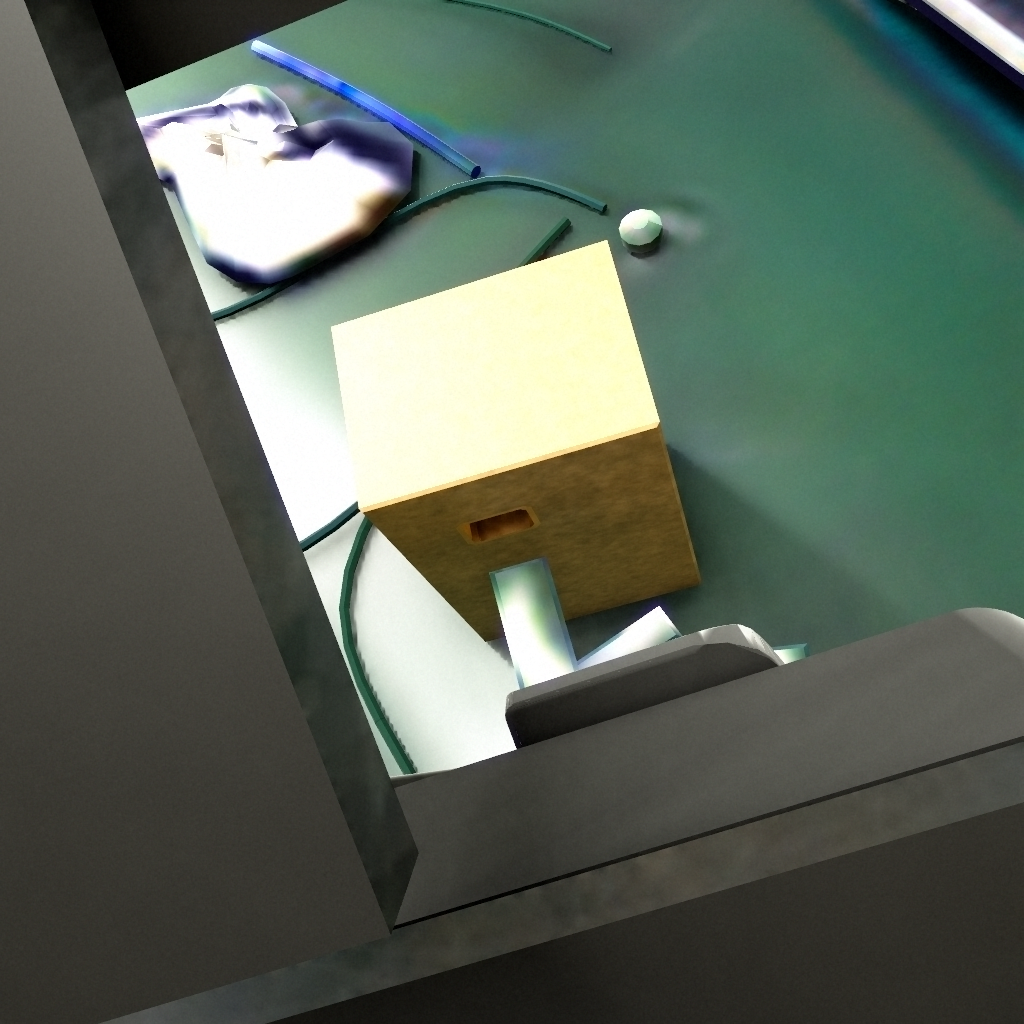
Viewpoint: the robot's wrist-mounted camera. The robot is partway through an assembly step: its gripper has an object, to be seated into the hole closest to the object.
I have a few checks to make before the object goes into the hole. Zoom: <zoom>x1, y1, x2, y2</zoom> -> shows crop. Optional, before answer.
<zoom>350, 440, 640, 730</zoom>
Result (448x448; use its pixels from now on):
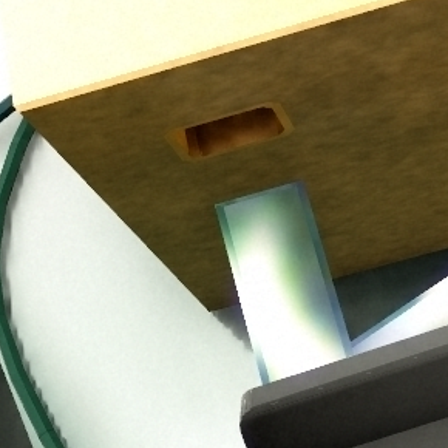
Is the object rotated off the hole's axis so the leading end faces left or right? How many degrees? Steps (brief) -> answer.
Leading end at [262, 200]
10 mm back along its center line: [281, 293]
If it were straight, that would be at [282, 293]
The difference has a component of 0.0 px right
At about 10.29 px/mm, that's 0.0 / 10.29 = 0.0 mm
Its tail end leans asin(0.0 / 10) = 0° that way
=> 0 deg
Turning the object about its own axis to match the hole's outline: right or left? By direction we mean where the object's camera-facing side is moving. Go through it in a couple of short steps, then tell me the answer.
Across its leading end, its midline runs from [217, 210] to [306, 190]
Matched to the hole, that would run from [218, 212] to [305, 188]
So it's rolled about 7° right
=> left
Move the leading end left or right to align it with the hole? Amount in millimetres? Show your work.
Leading end at [262, 200], hole at [230, 132]
Gap along the axis ≈ 7.7 mm
Pushed straight in, it lands at [247, 131]
Its miss has a component of 16.9 px right
Scale that way ≈ 9.87 px/mm
Offset = 16.9 / 9.87 = 1.7 mm
=> left, 1.7 mm
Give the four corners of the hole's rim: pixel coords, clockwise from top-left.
[171, 132], [270, 104], [286, 132], [192, 159]
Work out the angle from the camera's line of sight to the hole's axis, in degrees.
66 deg
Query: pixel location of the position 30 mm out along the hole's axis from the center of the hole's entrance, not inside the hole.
[290, 417]
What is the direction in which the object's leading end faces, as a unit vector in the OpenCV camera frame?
[-0.19, -0.88, 0.44]
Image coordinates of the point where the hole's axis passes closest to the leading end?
[244, 201]
